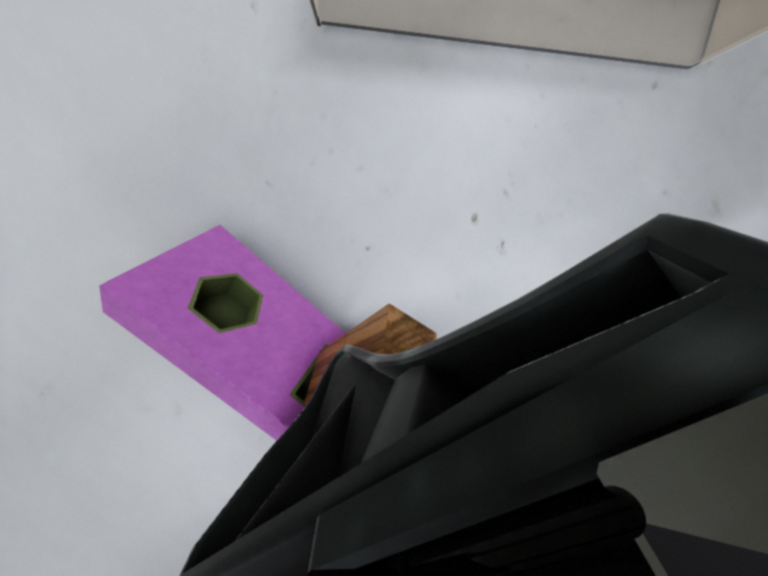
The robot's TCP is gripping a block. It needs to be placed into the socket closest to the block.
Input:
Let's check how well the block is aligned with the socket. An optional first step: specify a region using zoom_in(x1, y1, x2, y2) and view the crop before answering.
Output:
zoom_in(250, 290, 430, 470)
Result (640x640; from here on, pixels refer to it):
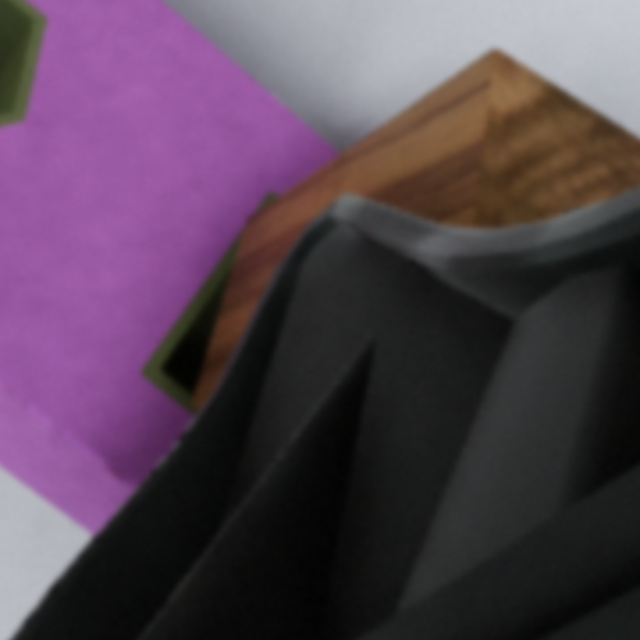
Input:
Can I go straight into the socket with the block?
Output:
No. Tilt the block's tail end 4° closer to the camera, pivoting on its leading end. Roll it 17° clockwise, as seen from its tail end. Then guide it straight in.
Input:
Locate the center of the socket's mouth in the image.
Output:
(299, 345)
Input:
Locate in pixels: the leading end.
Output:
(304, 343)
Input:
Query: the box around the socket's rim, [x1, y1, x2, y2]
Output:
[159, 205, 415, 502]
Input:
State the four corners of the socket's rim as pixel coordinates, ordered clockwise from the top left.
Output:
(273, 205), (415, 325), (328, 502), (159, 369)
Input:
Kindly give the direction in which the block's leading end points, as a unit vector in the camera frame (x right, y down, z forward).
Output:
[-0.64, 0.48, 0.60]
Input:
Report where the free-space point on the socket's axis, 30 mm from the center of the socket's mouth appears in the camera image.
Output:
(409, 287)
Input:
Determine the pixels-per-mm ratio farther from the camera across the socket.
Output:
6.0
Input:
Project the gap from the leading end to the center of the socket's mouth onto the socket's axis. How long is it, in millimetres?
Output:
1.4 mm
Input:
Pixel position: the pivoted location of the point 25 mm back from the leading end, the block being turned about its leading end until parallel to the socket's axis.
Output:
(394, 295)
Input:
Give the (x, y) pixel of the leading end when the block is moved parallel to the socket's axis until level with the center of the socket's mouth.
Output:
(299, 345)
